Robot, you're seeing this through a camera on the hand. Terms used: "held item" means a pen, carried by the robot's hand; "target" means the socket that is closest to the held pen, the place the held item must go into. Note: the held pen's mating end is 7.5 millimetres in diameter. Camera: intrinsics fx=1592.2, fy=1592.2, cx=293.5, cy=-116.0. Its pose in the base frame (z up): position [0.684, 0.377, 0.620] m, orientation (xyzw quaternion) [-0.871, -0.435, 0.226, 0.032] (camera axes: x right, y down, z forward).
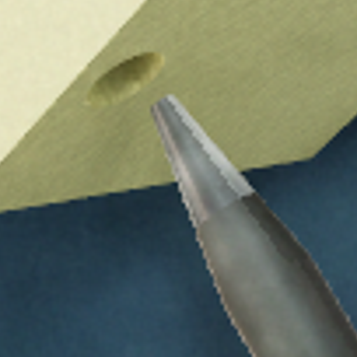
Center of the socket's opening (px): (125, 80)
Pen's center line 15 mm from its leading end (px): (237, 229)
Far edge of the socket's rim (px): (134, 94)
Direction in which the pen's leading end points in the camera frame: [-0.52, -0.79, 0.31]
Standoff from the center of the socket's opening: 2.8 mm
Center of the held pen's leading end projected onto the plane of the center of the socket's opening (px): (148, 81)

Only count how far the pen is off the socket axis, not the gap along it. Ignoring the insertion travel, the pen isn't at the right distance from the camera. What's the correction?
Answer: Bring it closer to the camera.

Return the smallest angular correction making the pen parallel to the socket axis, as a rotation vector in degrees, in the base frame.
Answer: [0, -7, 3]

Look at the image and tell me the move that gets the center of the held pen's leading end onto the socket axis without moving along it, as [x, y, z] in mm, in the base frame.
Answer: [0.0, -0.7, 3.9]

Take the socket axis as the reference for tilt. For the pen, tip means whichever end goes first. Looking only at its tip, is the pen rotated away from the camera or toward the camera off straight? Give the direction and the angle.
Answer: Toward the camera, 7°

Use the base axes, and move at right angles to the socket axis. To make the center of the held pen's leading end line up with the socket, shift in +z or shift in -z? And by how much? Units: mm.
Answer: 3.9 mm +z

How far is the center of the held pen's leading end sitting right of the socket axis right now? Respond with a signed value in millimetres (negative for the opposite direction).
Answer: +1.9

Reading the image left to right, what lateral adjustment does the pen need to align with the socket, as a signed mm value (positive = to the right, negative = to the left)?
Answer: -1.9 mm
